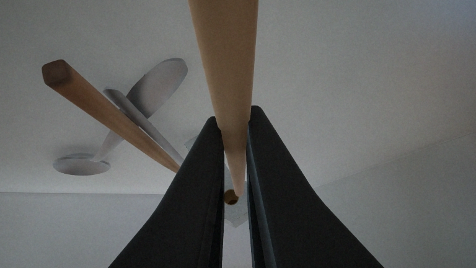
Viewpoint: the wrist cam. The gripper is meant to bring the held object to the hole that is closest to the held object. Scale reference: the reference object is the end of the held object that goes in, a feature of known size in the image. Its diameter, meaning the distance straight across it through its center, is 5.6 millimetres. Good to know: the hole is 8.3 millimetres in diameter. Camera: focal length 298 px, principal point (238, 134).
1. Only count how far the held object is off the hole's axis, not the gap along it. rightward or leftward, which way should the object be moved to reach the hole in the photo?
leftward
